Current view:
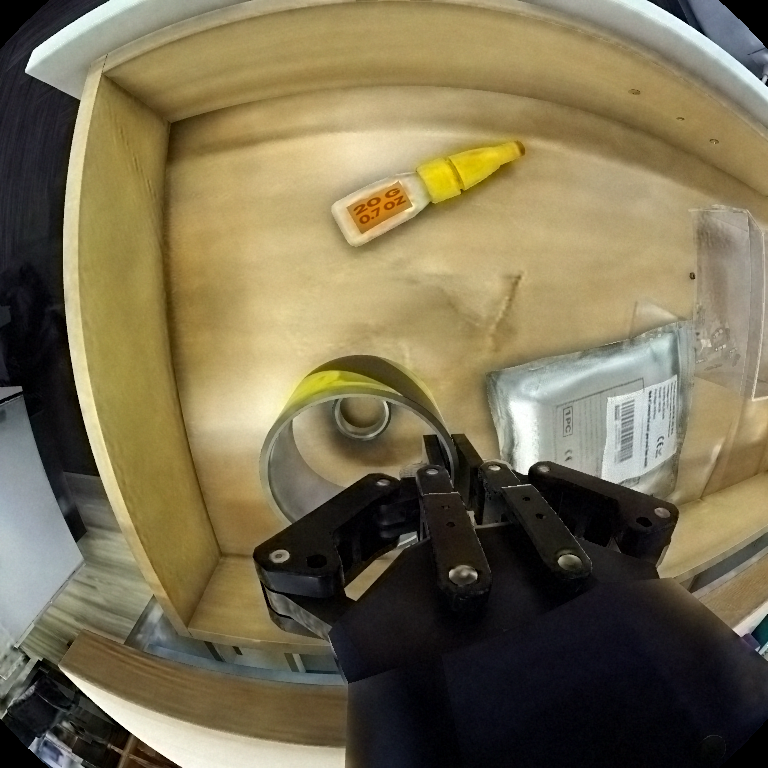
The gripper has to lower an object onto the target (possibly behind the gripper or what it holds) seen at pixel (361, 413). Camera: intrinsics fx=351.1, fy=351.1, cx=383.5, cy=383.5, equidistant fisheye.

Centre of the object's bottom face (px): (362, 431)
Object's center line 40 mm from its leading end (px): (359, 469)
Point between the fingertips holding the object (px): (442, 452)
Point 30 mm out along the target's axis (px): (359, 433)
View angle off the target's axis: 20°
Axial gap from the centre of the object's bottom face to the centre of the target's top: 0.0110 m
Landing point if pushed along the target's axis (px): (362, 423)
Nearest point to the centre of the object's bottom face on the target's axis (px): (361, 420)
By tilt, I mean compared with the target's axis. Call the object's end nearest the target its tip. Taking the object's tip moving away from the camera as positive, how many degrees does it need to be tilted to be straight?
3°
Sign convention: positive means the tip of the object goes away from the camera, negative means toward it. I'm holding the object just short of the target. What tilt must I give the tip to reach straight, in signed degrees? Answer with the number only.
3
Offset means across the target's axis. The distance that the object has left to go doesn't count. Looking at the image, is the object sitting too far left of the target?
No
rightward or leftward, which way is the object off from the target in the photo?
rightward
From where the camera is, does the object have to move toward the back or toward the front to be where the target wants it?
front
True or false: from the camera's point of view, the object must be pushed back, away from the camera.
False
